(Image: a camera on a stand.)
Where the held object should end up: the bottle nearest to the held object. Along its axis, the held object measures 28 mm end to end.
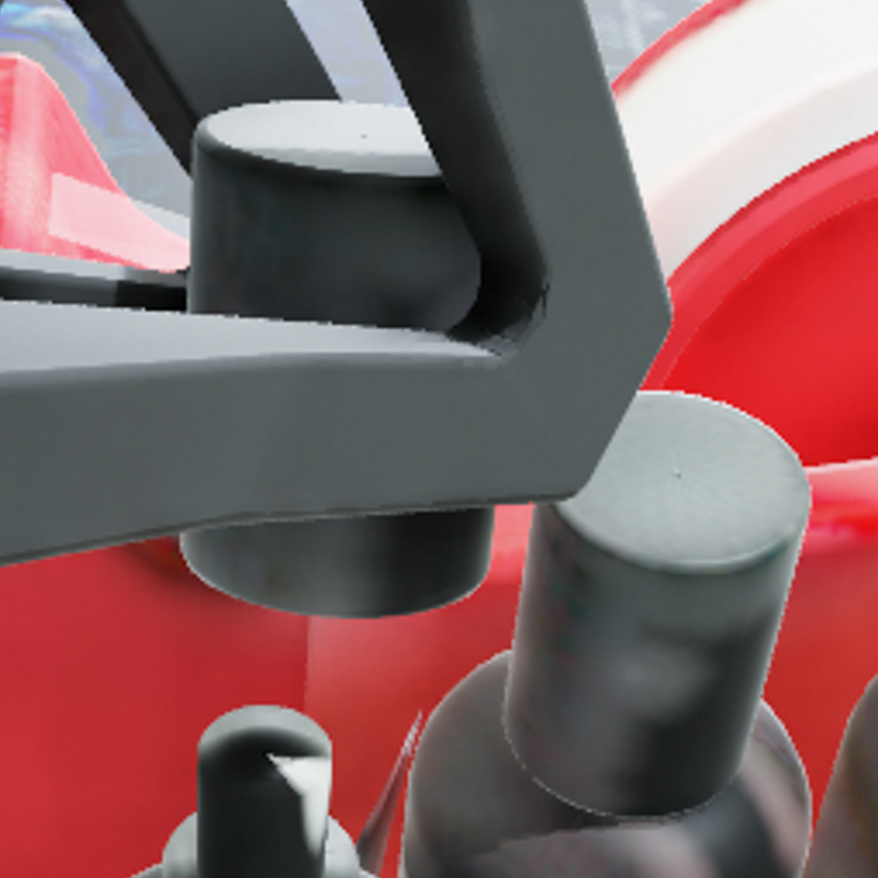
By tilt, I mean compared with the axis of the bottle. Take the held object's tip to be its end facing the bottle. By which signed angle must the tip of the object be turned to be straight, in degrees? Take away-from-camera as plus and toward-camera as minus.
+19°
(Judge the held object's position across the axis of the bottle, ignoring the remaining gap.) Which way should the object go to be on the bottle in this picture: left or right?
left
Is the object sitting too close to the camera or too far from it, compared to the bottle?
Too far
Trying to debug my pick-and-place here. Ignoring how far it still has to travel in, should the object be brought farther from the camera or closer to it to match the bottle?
Closer
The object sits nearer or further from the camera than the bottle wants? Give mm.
Further, 9.3 mm.
